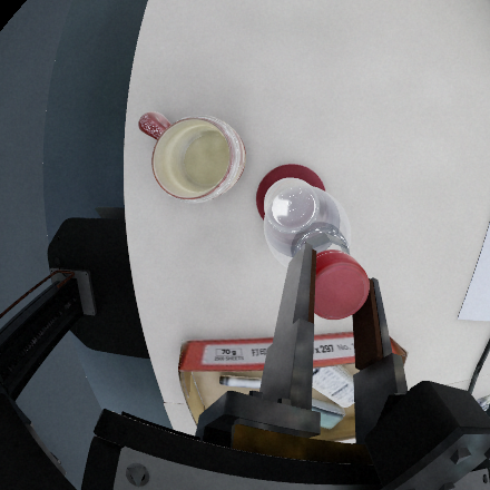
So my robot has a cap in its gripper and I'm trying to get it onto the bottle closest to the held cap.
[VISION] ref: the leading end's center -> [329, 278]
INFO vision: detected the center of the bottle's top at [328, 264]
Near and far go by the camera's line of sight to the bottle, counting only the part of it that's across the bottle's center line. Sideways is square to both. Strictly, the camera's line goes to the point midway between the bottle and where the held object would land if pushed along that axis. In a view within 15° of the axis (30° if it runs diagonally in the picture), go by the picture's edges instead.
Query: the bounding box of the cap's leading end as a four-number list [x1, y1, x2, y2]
[299, 249, 358, 305]

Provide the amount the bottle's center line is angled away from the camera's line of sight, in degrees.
24

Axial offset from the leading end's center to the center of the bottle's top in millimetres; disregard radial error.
2.9 mm

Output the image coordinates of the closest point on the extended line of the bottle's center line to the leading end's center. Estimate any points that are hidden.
[329, 266]

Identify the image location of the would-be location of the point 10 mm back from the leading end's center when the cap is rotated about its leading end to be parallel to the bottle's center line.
[334, 286]

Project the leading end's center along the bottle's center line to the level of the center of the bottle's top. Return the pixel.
[328, 276]

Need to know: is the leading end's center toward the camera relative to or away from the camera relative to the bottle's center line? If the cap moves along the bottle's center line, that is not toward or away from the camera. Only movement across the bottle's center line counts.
away
